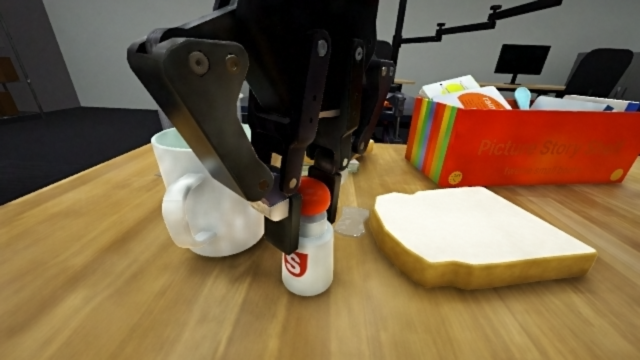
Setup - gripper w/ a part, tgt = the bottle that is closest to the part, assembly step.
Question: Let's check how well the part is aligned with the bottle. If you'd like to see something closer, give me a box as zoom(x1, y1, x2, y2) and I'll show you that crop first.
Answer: zoom(270, 150, 370, 250)
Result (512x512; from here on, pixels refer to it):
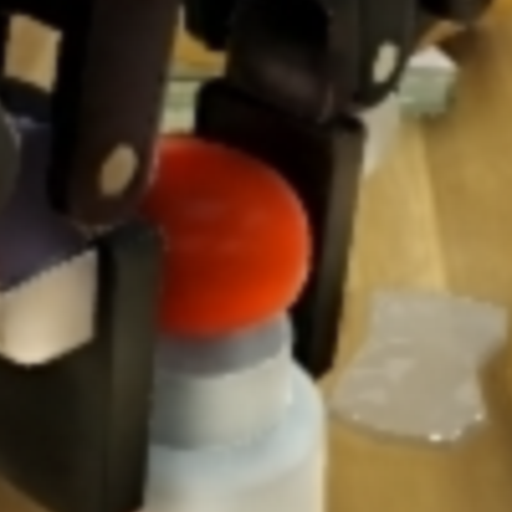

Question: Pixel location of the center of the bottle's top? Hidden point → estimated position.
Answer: (198, 321)

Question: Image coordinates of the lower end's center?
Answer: (178, 261)

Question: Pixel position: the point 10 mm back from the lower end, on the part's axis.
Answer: (185, 186)

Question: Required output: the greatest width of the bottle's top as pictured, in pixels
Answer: 191 px

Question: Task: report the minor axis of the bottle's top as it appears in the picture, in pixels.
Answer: 104 px

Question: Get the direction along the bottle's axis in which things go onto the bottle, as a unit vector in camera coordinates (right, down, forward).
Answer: [-0.04, 0.90, 0.42]

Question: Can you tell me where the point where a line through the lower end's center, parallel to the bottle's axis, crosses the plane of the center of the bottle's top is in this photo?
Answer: (177, 311)

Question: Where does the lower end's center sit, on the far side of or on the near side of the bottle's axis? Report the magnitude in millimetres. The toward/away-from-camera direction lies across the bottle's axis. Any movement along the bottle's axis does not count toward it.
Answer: Far side, 2.2 mm

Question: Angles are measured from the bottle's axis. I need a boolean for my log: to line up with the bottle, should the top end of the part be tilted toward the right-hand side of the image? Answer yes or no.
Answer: no

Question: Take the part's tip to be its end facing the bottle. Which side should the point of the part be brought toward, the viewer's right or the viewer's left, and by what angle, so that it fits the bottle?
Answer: The viewer's right, 4°
